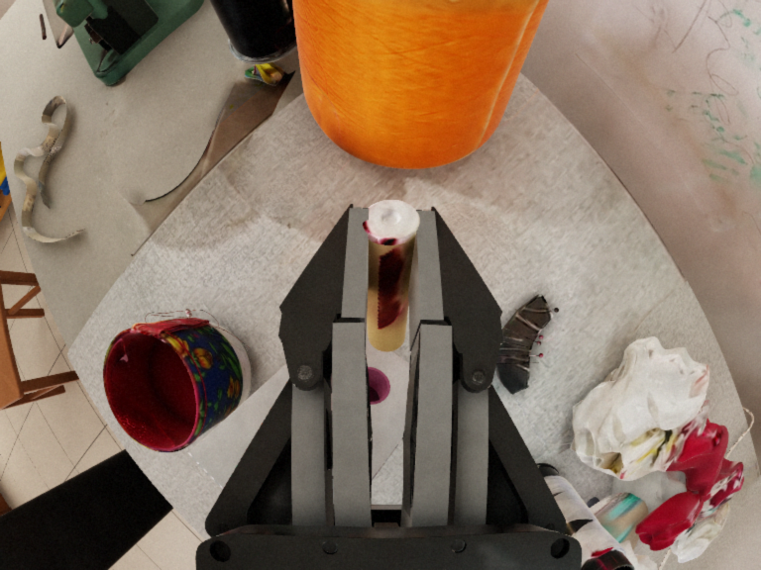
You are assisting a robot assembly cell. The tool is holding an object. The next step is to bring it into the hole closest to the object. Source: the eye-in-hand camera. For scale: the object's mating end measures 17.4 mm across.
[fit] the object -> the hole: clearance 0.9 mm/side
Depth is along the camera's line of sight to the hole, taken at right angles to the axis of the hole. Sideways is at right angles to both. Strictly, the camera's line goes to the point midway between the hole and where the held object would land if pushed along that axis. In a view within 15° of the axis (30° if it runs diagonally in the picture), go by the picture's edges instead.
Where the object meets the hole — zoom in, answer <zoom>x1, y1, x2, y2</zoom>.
<zoom>280, 200, 530, 450</zoom>
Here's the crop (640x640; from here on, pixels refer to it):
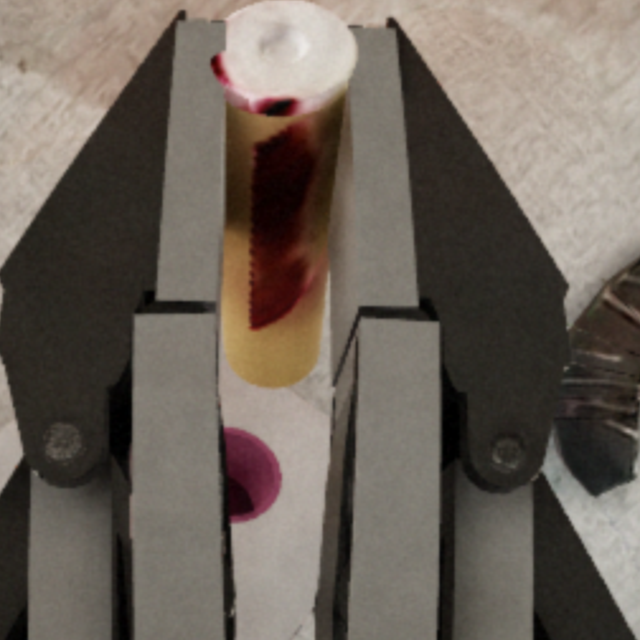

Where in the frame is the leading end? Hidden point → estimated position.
(272, 347)

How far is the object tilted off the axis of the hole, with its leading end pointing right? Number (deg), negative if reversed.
10

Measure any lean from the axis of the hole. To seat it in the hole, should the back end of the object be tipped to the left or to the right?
right

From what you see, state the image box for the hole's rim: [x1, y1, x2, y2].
[183, 433, 274, 515]

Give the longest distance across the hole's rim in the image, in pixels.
92 px

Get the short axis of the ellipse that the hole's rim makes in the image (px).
80 px

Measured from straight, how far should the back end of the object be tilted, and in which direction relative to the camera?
10°, away from the camera

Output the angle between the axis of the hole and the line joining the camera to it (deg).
29 degrees

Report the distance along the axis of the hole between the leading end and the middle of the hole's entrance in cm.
3.53 cm

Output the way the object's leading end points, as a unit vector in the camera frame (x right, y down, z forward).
[0.00, 0.61, 0.79]

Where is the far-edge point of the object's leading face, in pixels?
(288, 308)

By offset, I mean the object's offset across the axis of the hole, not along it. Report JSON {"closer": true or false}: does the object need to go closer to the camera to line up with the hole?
{"closer": true}

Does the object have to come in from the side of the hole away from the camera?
Yes

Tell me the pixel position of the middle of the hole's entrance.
(229, 473)
